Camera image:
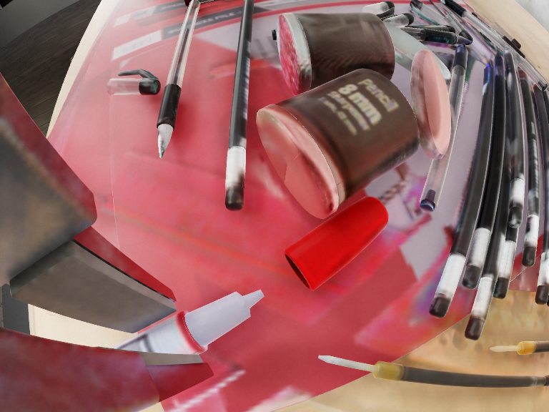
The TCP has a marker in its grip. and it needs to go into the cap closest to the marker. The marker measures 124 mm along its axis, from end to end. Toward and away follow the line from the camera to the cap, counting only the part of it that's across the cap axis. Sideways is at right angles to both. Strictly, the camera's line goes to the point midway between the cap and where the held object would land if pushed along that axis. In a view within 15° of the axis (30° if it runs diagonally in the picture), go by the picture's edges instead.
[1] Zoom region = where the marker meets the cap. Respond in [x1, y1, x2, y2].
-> [170, 200, 340, 370]
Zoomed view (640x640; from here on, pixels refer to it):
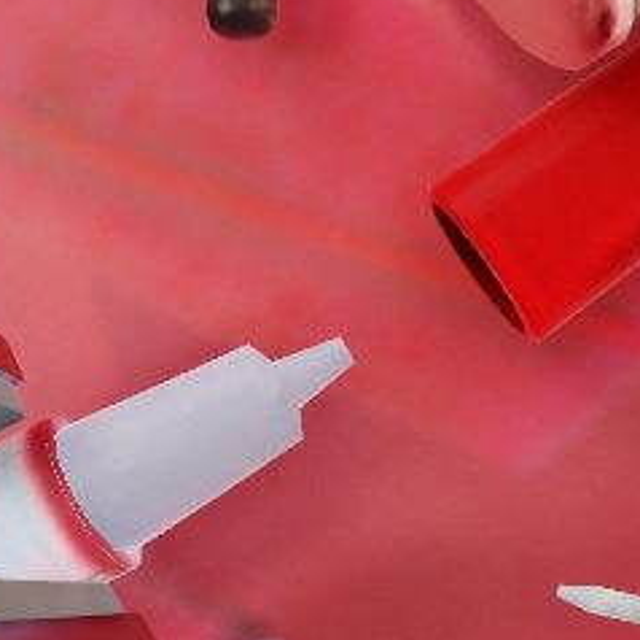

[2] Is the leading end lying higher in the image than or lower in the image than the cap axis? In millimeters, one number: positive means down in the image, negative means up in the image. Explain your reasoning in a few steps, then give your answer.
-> Leading end at (347, 349), cap at (478, 268)
Gap along the axis ≈ 12.8 mm
Pushed straight in, it lands at (475, 260)
Its miss has a component of 7.7 px up in the image
Scale that way ≈ 11.93 px/mm
Offset = 7.7 / 11.93 = 0.6 mm
=> -0.6

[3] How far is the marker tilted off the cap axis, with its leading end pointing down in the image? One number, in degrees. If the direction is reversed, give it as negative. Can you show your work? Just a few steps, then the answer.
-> Leading end at (347, 349)
30 mm back along its center line: (38, 516)
If it were straight, that would be at (52, 537)
The difference has a component of 26.0 px up in the image
At about 11.94 px/mm, that's 26.0 / 11.94 = 2.2 mm
Its tail end leans asin(2.2 / 30) = 4° that way, so its leading end points down in the image
=> 4

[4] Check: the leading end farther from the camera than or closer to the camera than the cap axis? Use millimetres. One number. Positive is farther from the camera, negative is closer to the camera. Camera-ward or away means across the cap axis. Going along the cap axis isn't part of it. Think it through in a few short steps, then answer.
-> Leading end at (347, 349), cap at (478, 268)
Gap along the axis ≈ 12.8 mm
Pushed straight in, it lands at (475, 260)
Its miss has a component of 2.5 px closer to the camera
Scale that way ≈ 1.38 px/mm
Offset = 2.5 / 1.38 = 1.8 mm
=> -1.8
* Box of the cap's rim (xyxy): [431, 202, 526, 334]
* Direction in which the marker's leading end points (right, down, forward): [0.86, -0.48, 0.17]
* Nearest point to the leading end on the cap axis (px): (352, 355)
